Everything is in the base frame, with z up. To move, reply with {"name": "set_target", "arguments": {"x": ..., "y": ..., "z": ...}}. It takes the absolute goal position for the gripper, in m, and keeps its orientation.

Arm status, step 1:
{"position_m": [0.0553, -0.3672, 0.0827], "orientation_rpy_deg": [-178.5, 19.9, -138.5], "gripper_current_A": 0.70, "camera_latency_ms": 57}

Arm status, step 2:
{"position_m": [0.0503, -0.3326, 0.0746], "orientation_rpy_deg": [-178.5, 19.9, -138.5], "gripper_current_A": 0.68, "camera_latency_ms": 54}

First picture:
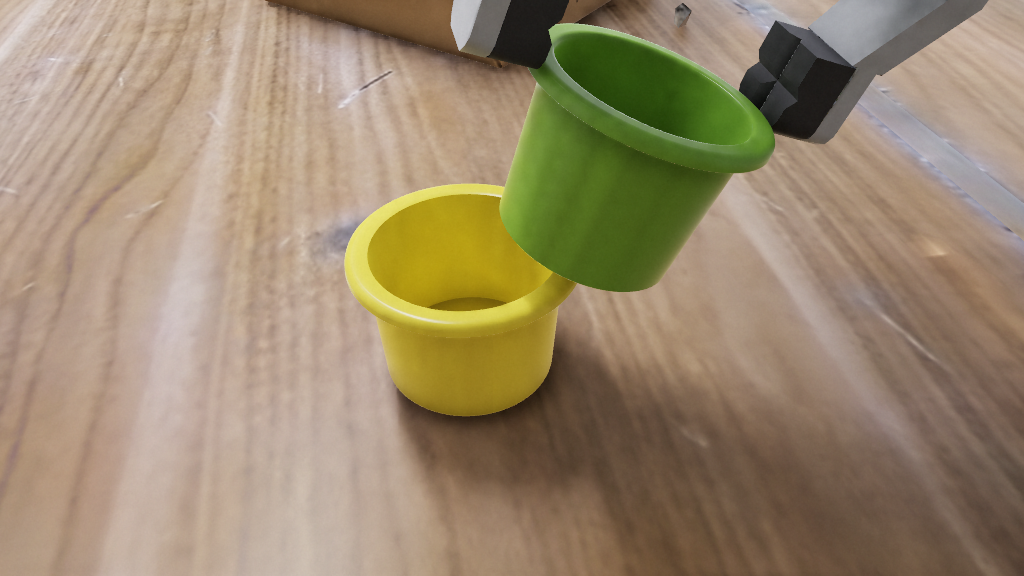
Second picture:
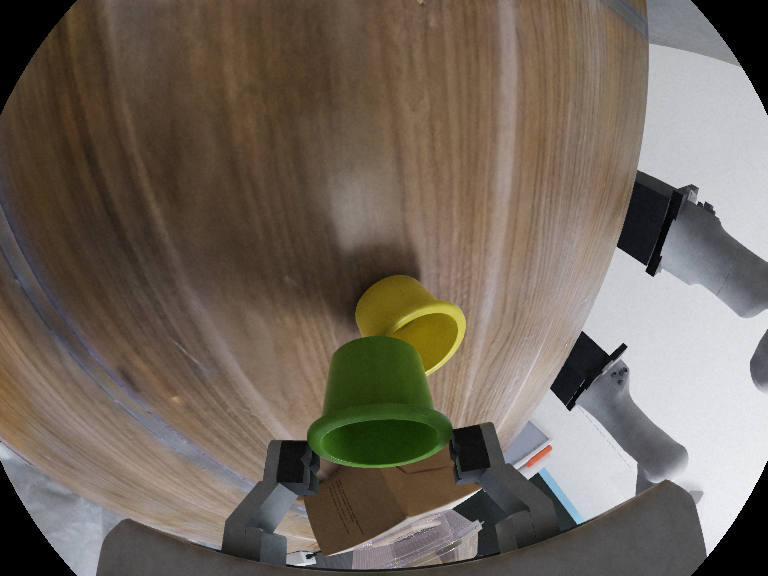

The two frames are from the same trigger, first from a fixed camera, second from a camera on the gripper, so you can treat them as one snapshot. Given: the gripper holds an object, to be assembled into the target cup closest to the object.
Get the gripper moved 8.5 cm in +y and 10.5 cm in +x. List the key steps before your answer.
Now at [0.0503, -0.3326, 0.0746]
Move by [0.1050, 0.0850, 0.0000]
x: 0.0503 + 0.1050 = 0.1553
y: -0.3326 + 0.0850 = -0.2476
z: 0.0746 + 0.0000 = 0.0746
So: {"name": "set_target", "arguments": {"x": 0.1553, "y": -0.2476, "z": 0.0746}}

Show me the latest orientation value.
[-178.5, 19.9, -138.5]

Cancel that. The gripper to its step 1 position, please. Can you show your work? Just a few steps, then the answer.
Now at [0.0503, -0.3326, 0.0746]
Move by [0.0050, -0.0346, 0.0081]
x: 0.0503 + 0.0050 = 0.0553
y: -0.3326 - 0.0346 = -0.3672
z: 0.0746 + 0.0081 = 0.0827
So: {"name": "set_target", "arguments": {"x": 0.0553, "y": -0.3672, "z": 0.0827}}

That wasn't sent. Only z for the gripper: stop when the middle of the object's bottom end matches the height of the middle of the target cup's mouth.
{"name": "set_target", "arguments": {"x": 0.0503, "y": -0.3326, "z": 0.0671}}
